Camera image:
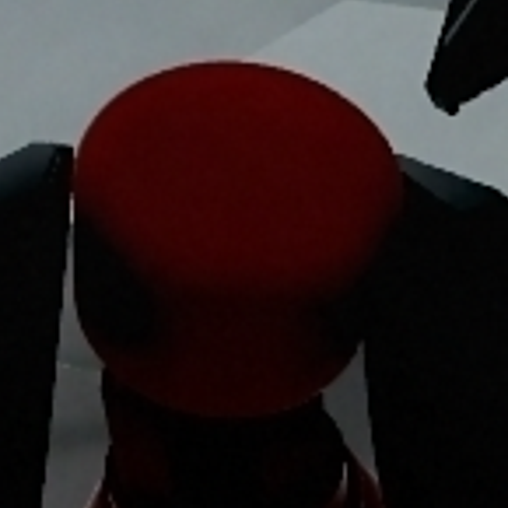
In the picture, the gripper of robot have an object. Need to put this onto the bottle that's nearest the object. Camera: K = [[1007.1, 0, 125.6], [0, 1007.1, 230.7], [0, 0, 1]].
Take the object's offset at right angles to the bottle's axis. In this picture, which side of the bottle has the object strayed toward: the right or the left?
It has strayed toward the right.
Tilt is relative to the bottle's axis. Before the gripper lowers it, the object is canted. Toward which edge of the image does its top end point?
Right
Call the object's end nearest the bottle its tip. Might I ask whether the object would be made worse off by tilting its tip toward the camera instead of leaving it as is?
No
